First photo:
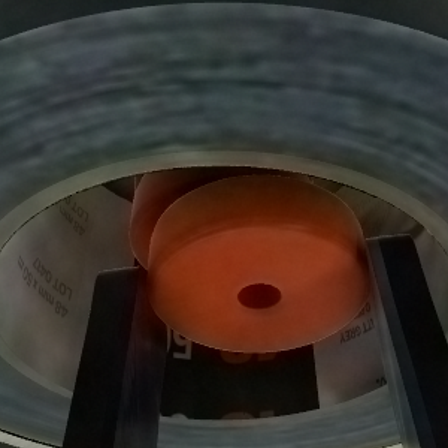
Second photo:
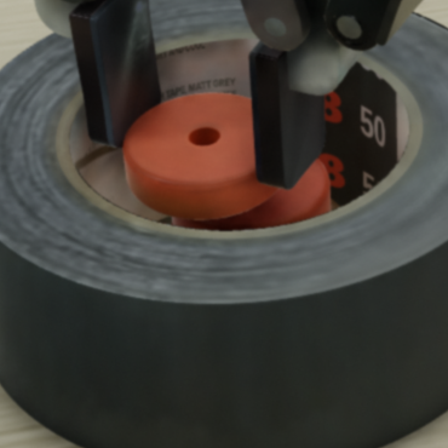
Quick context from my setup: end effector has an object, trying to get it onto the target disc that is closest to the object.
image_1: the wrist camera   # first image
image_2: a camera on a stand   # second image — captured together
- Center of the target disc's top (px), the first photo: (225, 246)
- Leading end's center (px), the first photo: (256, 242)
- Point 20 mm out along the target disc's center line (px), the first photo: (226, 353)
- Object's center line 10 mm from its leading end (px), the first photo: (259, 294)
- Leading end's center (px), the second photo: (208, 173)
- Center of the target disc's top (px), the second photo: (249, 180)
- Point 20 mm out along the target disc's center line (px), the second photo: (245, 108)
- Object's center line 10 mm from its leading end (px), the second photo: (204, 137)
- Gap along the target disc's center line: 4.6 mm
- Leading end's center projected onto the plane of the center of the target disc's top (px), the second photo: (209, 190)
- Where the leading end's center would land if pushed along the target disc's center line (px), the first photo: (254, 220)

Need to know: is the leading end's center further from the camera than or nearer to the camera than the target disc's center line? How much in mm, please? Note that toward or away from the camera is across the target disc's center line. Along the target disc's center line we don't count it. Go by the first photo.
Nearer, 7.9 mm

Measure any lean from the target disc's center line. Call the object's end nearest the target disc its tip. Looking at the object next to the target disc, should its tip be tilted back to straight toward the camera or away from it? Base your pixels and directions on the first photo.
Its tip should be tilted back toward the camera.

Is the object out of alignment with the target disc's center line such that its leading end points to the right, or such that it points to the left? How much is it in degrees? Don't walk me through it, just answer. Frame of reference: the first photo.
Left, 0.5°

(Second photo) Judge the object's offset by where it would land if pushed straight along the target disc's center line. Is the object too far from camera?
No

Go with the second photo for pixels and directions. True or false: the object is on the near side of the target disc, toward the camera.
True
